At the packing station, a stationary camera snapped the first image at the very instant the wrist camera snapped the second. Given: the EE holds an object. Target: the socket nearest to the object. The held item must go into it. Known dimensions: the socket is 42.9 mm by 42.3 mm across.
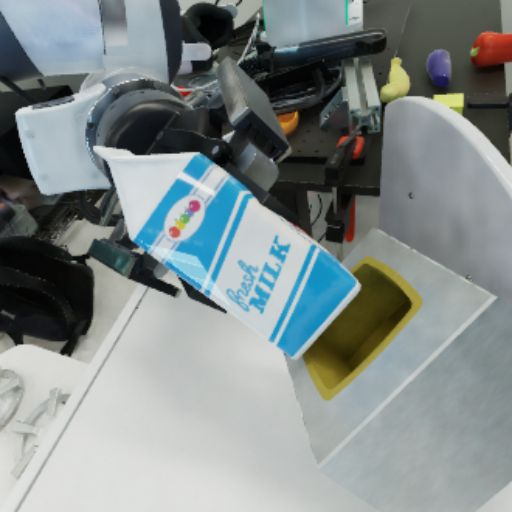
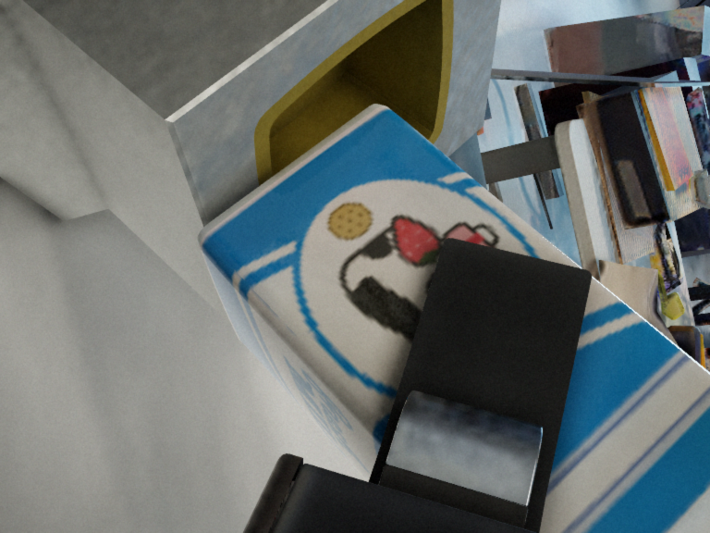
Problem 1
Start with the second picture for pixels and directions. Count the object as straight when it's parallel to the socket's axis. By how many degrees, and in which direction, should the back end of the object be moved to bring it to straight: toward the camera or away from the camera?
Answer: 1.5°, away from the camera
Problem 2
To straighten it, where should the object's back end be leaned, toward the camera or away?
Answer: It should be leaned away from the camera.
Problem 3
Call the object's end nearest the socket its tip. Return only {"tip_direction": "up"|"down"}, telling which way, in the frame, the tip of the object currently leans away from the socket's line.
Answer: {"tip_direction": "up"}
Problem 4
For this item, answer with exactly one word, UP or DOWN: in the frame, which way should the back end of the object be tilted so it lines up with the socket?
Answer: UP
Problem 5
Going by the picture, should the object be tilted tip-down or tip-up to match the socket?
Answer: tip-down
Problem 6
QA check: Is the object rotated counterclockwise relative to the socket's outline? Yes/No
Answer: Yes
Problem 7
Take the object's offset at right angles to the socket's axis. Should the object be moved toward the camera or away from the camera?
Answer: away from the camera
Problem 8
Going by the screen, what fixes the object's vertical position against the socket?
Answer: Bring it higher
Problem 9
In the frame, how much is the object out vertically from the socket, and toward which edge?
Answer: 20.0 mm, toward the bottom edge
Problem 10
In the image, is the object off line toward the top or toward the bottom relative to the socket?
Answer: Toward the bottom
